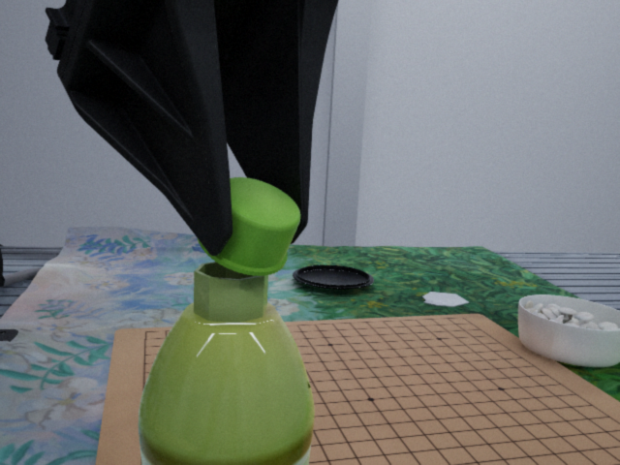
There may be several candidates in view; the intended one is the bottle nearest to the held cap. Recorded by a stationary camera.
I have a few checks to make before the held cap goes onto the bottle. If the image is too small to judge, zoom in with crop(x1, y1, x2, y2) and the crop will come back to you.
crop(150, 150, 330, 330)
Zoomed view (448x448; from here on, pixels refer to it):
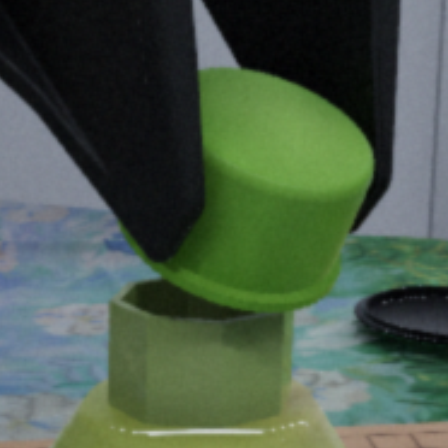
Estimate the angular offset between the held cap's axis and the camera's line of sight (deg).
57°
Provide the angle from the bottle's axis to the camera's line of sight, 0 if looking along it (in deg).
75°
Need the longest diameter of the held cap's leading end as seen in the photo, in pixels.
234 px
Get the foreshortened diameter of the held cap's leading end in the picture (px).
127 px
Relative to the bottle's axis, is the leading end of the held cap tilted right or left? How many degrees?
left, 17°
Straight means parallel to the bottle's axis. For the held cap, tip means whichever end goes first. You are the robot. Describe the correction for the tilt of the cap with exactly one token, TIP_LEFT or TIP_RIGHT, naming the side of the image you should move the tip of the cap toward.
TIP_RIGHT
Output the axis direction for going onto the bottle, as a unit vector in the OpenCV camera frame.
[-0.05, 0.98, 0.20]
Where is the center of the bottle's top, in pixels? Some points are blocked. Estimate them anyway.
x=203, y=297
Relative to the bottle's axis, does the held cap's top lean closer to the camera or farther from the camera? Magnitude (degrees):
closer, 22°
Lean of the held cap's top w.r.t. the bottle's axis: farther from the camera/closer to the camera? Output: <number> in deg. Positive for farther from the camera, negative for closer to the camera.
-22
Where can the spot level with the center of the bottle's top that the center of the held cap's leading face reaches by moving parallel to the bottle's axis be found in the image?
x=227, y=303
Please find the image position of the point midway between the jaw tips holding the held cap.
x=286, y=219
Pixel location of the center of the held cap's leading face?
x=229, y=235
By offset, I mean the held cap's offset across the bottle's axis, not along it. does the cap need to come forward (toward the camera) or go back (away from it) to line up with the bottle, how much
back, 3 mm
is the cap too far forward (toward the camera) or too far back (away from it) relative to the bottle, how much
too far forward, 3 mm
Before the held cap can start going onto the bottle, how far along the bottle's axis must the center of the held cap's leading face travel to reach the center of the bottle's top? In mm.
10 mm
